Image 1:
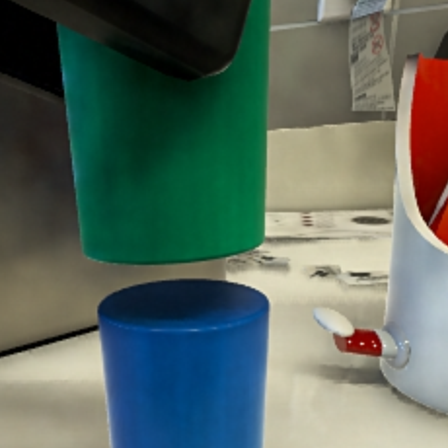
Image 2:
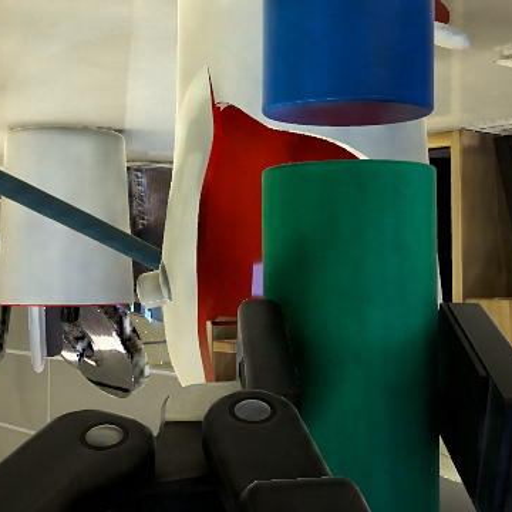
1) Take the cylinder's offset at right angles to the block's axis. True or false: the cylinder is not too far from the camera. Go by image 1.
True
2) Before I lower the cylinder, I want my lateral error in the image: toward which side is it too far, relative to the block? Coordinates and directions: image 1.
The left.
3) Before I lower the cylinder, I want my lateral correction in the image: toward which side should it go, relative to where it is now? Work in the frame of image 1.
The right.
